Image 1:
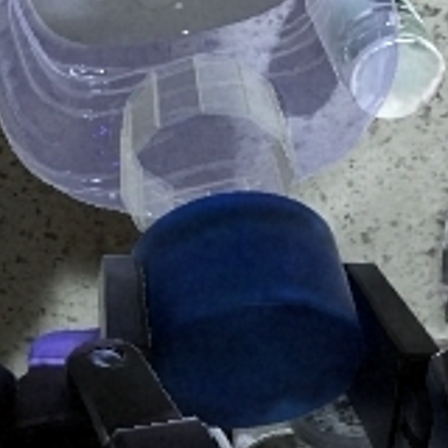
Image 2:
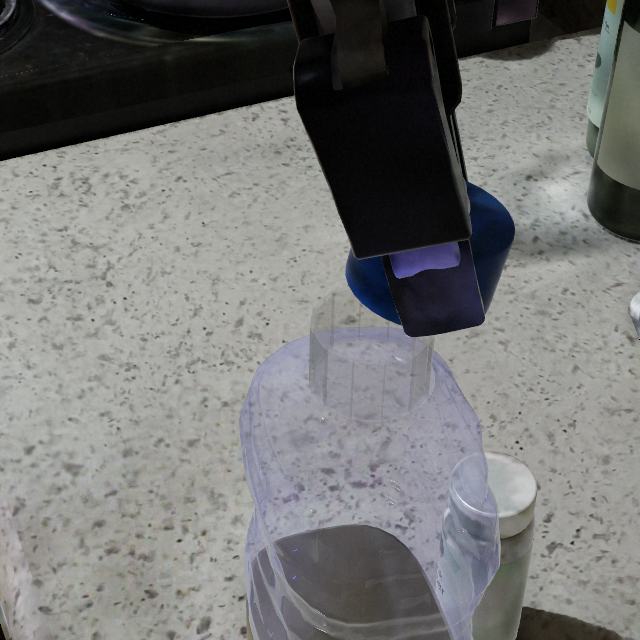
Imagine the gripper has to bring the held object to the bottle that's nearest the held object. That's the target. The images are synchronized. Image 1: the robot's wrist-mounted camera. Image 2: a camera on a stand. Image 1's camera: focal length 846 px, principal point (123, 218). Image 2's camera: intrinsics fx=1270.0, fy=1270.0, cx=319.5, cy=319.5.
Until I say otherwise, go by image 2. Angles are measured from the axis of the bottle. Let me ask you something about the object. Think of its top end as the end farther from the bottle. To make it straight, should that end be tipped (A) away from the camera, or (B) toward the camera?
B
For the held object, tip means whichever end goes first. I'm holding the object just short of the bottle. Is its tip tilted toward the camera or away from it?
Toward the camera.
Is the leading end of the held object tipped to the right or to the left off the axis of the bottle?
Left
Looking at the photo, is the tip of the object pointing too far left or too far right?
It's pointing too far left.
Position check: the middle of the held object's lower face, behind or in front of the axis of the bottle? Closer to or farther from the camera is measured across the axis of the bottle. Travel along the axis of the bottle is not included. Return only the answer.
Behind
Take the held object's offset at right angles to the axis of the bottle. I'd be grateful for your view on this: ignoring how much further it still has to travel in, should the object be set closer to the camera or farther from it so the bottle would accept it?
closer
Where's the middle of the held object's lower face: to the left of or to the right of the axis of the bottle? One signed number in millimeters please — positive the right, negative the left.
11.5
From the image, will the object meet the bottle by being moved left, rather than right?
Yes
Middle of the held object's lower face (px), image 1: (230, 260)
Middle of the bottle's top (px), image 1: (209, 185)
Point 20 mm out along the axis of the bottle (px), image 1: (218, 247)
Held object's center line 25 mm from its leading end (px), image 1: (249, 366)
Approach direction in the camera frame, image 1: [0.00, -0.60, 0.80]
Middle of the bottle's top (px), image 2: (373, 322)
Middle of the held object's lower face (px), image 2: (416, 288)
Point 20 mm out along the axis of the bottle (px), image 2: (376, 266)
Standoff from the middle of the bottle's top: 9.0 mm
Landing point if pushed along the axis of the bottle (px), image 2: (414, 312)
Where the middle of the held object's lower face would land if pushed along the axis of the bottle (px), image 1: (226, 233)
